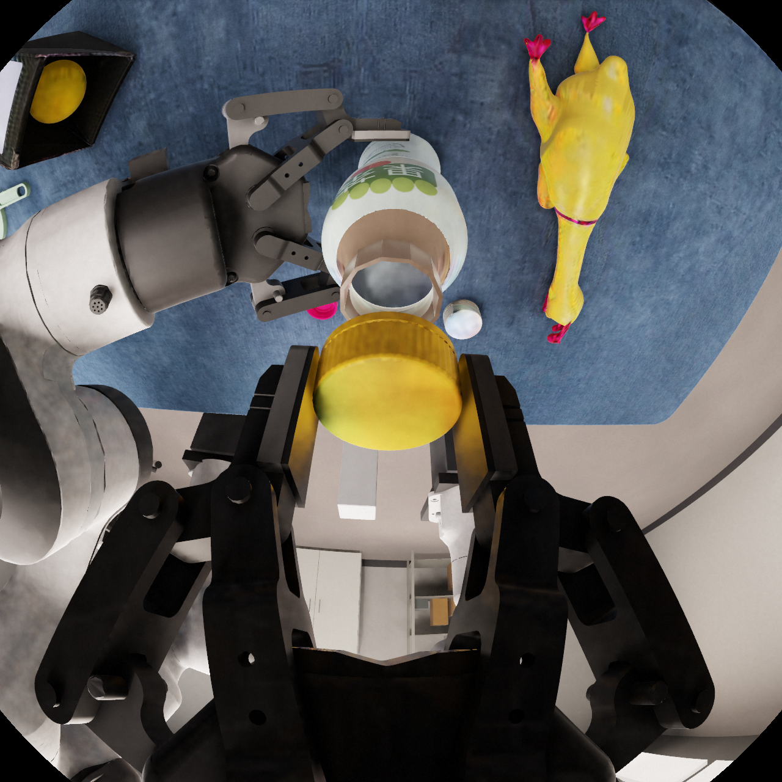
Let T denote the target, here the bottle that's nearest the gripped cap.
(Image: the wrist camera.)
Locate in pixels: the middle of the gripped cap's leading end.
[388, 366]

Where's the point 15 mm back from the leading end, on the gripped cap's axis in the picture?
[387, 407]

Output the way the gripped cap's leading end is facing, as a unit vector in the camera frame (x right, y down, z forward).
[0.01, -0.75, 0.66]

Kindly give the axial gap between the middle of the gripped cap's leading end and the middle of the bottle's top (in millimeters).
22.7 mm

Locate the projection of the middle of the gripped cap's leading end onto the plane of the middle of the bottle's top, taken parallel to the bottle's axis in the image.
[389, 318]

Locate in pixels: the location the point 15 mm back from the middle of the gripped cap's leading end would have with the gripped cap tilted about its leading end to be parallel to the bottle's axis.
[387, 407]

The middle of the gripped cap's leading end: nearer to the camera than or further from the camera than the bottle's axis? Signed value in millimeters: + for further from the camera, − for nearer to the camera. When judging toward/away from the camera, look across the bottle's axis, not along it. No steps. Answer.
6.4

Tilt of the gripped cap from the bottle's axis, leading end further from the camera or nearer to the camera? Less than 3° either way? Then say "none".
none
